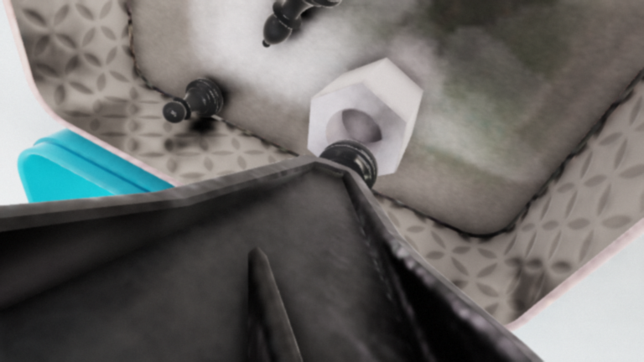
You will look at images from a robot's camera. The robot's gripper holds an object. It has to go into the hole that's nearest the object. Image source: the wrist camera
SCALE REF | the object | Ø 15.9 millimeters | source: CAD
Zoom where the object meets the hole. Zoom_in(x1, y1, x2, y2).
zoom_in(260, 70, 390, 200)
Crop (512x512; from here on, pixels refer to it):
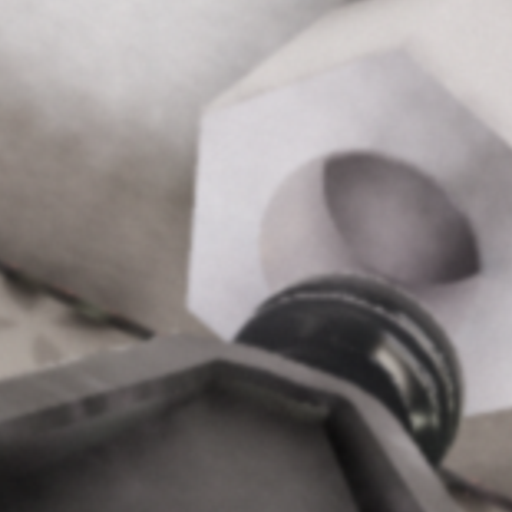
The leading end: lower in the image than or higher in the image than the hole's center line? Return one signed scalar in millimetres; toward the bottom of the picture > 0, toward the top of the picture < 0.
+3.3
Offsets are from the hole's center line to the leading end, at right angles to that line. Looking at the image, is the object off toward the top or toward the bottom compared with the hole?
It's off toward the bottom of the image.
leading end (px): [352, 377]
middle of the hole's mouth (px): [366, 261]
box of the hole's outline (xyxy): [258, 150, 480, 364]
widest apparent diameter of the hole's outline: 232 px
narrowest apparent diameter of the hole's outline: 204 px
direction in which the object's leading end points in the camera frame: [0.38, -0.50, 0.78]
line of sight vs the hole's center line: 29°
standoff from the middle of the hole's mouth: 11.1 mm
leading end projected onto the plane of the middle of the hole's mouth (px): [399, 307]
